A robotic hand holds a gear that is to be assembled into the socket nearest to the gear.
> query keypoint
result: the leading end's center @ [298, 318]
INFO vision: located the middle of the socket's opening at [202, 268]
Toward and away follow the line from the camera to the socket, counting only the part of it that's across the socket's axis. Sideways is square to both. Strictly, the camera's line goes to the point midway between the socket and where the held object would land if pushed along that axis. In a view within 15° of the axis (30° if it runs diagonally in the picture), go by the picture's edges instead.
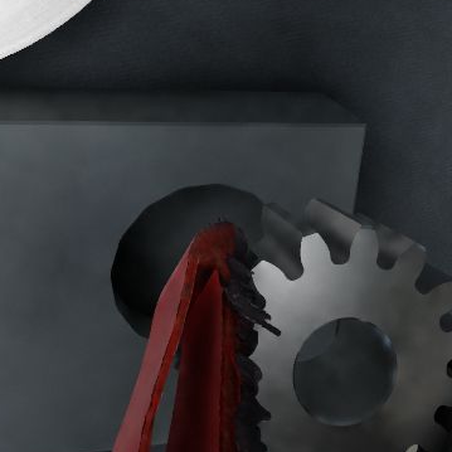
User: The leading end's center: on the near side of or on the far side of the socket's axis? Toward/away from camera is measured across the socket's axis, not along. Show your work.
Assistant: Leading end at [298, 318], socket at [202, 268]
Gap along the axis ≈ 53.8 mm
Pushed straight in, it lands at [216, 199]
Its miss has a component of 50.7 px to the near side
Scale that way ≈ 3.65 px/mm
Offset = 50.7 / 3.65 = 13.9 mm
So: near side
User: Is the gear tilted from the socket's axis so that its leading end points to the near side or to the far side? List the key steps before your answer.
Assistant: If it were straight, the gear would be seen about 38° from end-on
It's seen about 23° from end-on
Its back end leans 38 - 23 = 15° to the near side, so its leading end points to the far side
So: far side
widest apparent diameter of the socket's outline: 183 px
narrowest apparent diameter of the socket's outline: 156 px
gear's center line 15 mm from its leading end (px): [324, 347]
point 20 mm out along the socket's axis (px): [225, 311]
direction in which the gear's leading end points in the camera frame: [-0.21, -0.04, 0.98]
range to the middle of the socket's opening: 19.7 cm
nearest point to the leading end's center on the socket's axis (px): [277, 407]
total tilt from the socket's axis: 15 degrees
